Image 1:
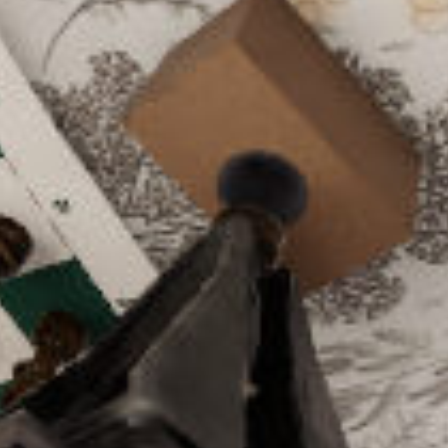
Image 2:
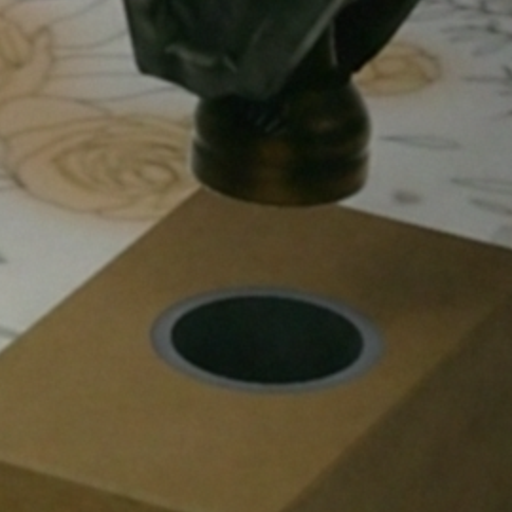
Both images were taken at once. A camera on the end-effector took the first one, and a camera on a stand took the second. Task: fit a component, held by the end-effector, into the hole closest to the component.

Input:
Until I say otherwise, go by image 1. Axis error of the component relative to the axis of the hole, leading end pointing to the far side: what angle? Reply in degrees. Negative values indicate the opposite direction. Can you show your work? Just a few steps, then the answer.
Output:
If it were straight, the component would be seen about 38° from end-on
It's seen about 40° from end-on
Its back end leans 40 - 38 = 2° to the far side, so its leading end points to the near side
So: -2
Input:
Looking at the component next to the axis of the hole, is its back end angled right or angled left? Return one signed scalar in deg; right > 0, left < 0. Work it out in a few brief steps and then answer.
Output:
Leading end at (246, 234)
10 mm back along its center line: (237, 264)
If it were straight, that would be at (235, 262)
The difference has a component of 2.6 px right
At about 4.93 px/mm, that's 2.6 / 4.93 = 0.5 mm
Its back end leans asin(0.5 / 10) = 3° that way, so its leading end points left
So: 3
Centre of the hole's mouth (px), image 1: (261, 191)
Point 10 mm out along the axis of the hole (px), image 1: (252, 216)
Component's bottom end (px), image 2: (278, 174)
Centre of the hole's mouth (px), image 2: (266, 339)
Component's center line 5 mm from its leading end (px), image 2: (282, 122)
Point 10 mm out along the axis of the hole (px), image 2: (272, 241)
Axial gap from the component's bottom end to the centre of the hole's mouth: 16.6 mm
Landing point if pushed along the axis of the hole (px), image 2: (268, 339)
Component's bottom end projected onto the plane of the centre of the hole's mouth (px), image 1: (261, 191)
